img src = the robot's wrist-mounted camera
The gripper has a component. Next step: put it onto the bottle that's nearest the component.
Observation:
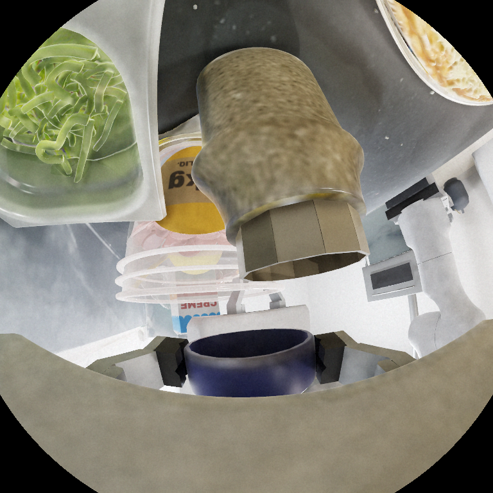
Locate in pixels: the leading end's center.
[248, 340]
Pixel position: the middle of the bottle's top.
[305, 270]
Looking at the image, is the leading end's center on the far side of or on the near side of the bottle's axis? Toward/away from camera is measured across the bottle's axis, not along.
far side
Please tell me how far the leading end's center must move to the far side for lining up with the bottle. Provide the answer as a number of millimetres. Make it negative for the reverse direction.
-13.0
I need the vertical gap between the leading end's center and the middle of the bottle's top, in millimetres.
26.1
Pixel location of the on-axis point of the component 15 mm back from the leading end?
[251, 370]
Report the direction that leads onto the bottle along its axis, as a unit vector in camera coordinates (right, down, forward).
[-0.11, -0.95, 0.29]
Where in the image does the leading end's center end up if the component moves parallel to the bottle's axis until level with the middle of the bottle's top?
[242, 283]
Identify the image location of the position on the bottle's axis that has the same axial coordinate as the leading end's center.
[314, 337]
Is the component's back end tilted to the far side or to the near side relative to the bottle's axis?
far side
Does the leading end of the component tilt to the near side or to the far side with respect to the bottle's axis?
near side
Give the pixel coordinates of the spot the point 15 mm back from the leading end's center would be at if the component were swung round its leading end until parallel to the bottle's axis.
[252, 371]
